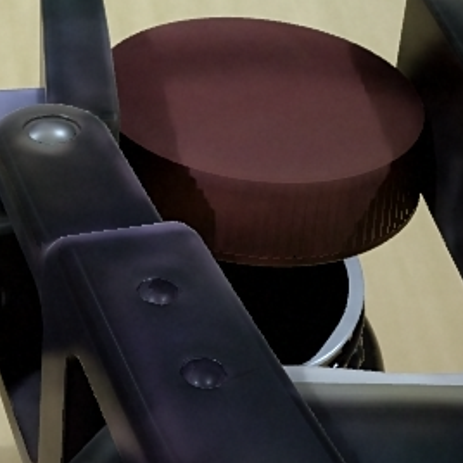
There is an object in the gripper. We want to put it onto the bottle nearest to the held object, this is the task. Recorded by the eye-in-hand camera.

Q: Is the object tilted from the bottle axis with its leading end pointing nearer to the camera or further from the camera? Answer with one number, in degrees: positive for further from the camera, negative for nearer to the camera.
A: -16.0

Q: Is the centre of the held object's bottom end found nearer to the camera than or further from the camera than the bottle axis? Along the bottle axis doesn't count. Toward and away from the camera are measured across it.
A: nearer

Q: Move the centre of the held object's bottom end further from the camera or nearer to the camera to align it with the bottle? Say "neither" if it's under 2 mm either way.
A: further
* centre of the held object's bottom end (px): (247, 163)
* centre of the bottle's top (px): (236, 269)
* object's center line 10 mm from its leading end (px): (254, 95)
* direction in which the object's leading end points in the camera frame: [-0.01, 0.90, 0.43]
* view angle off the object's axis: 57.4 degrees
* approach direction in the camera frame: [0.05, 0.75, 0.66]
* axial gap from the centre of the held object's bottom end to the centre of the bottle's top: 26 mm
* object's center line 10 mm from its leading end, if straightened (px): (253, 109)
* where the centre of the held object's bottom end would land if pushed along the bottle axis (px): (232, 286)
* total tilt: 16.0 degrees
